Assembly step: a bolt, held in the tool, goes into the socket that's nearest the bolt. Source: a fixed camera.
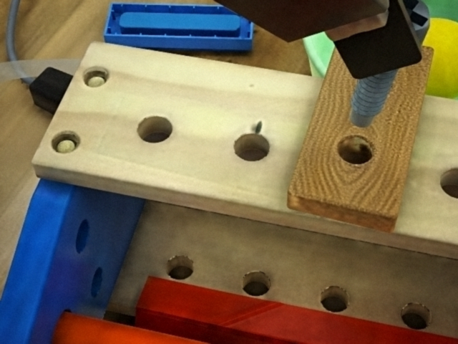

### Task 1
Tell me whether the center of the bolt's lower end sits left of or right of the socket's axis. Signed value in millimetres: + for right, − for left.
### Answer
-0.2

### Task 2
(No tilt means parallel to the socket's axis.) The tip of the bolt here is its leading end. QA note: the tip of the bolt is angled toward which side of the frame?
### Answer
Left

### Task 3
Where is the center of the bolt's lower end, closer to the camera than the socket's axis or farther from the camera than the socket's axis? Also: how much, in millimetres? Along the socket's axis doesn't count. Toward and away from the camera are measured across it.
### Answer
0.1 mm closer
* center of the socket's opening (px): [355, 149]
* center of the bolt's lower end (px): [360, 119]
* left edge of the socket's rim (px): [338, 146]
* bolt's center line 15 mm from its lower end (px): [371, 91]
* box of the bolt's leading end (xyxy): [349, 110, 372, 128]
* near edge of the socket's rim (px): [353, 163]
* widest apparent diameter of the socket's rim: 36 px
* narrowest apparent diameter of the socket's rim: 27 px
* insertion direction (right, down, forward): [0.02, 0.60, 0.80]
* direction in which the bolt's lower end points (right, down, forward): [-0.11, 0.57, 0.81]
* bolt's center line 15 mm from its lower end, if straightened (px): [365, 90]
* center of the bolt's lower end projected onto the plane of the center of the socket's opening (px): [355, 149]
